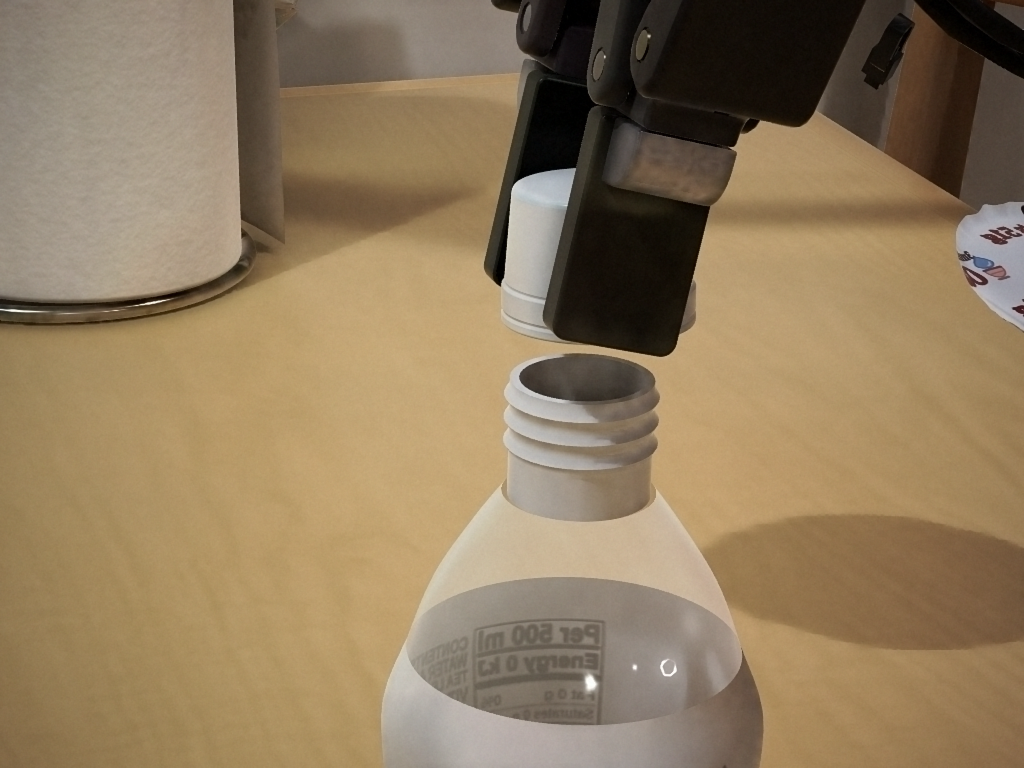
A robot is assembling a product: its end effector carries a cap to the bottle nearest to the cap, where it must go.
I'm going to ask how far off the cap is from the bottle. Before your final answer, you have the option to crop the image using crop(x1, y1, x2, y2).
crop(430, 250, 710, 530)
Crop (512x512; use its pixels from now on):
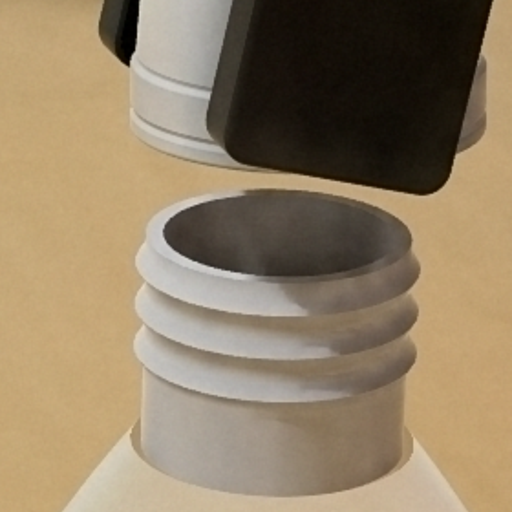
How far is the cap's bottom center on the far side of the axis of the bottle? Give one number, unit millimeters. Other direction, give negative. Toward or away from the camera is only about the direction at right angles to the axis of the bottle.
-3.3
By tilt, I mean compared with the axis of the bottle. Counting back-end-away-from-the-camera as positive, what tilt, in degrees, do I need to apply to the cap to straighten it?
-4 degrees
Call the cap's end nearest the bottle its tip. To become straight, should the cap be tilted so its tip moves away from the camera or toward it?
It should be tilted so its tip moves away from the camera.
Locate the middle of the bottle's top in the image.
(278,234)
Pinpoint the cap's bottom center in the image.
(307,128)
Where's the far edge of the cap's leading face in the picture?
(309,82)
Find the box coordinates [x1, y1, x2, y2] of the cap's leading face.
[130, 82, 486, 176]
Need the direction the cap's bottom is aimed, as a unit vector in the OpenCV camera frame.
[0.00, 0.96, 0.28]
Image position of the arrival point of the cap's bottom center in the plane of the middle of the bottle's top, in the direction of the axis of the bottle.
(303,248)
